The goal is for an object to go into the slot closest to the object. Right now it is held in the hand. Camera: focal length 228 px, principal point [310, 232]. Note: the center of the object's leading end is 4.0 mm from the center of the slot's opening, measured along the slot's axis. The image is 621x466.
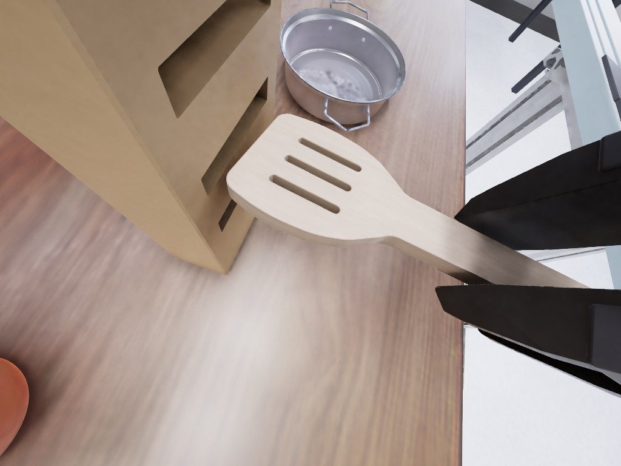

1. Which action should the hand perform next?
Swing the object's back end 4.5° toward the top of the picture and 6.4° away from the viewer, pivoting on its leading end. Roll it 2.5° anticlockwise, as seen from its back end. Move the object 3.4 mm toward the top of the picture and 6.0 mm toward the viewer. Then push it straight in.
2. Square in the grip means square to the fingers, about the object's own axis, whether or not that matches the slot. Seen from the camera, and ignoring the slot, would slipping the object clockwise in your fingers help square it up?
No
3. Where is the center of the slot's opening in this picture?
[240, 132]
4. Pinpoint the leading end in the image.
[254, 149]
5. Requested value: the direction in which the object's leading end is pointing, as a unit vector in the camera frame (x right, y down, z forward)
[-0.89, -0.45, 0.02]
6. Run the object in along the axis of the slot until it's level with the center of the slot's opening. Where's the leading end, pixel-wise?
[243, 144]
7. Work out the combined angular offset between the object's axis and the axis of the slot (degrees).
7.8
